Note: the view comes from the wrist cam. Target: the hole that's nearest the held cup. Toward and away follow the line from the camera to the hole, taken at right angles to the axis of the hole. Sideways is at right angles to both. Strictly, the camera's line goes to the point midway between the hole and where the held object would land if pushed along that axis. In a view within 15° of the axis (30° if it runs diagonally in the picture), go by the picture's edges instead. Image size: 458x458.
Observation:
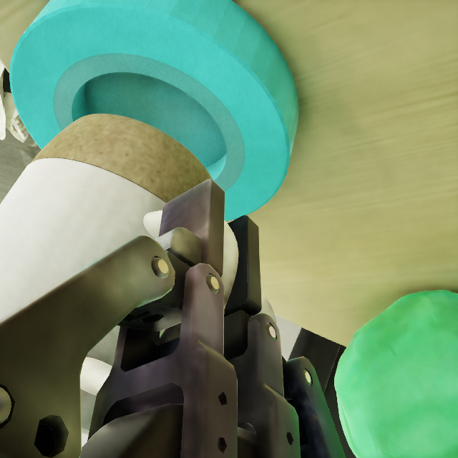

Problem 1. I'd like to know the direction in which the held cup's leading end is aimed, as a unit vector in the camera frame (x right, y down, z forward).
[0.34, -0.83, 0.44]
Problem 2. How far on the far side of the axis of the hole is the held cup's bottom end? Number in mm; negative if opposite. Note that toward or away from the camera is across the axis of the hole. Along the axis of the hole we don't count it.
-12.0
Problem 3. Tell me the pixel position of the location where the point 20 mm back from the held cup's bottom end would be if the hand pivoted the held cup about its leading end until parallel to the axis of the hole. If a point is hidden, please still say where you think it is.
[130, 200]
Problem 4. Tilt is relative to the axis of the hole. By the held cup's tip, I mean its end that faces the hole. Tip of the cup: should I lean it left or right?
Left.
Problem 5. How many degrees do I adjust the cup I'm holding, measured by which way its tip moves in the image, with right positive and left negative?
-4°
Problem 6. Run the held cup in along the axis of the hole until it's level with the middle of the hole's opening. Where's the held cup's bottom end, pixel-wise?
[161, 129]
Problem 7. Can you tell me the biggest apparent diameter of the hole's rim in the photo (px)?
165
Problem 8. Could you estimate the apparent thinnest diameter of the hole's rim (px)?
105
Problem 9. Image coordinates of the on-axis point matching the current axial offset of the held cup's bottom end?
[131, 178]
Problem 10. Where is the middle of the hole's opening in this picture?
[149, 139]
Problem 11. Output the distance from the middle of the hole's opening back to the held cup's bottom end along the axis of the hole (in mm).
27.4
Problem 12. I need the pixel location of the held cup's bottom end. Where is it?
[144, 168]
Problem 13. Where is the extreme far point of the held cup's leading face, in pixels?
[131, 198]
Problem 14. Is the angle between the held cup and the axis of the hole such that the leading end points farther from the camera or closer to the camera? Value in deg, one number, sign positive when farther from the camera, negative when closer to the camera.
-8
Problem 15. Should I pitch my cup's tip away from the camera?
Yes.
